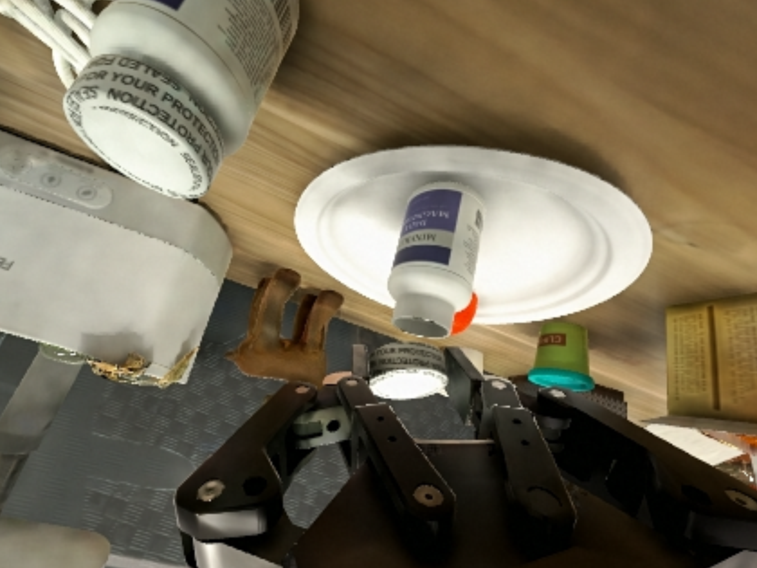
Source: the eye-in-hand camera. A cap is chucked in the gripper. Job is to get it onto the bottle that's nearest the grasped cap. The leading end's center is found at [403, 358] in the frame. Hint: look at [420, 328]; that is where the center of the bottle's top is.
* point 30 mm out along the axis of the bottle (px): [408, 382]
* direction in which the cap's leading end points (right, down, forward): [-0.01, -0.83, 0.56]
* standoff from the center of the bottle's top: 18.7 mm
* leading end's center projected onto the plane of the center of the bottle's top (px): [411, 324]
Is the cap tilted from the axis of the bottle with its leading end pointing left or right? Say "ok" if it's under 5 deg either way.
left
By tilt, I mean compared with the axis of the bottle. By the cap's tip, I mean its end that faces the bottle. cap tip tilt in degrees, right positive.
-17
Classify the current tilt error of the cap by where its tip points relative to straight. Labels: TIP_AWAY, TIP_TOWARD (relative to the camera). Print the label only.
TIP_AWAY
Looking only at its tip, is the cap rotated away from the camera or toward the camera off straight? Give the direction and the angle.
Away from the camera, 15°
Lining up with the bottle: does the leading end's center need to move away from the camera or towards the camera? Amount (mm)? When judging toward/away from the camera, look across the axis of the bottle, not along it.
Unclear from this view: somewhere between 0.0 mm and 14.0 mm away. I'd look again from closer, or from another side.
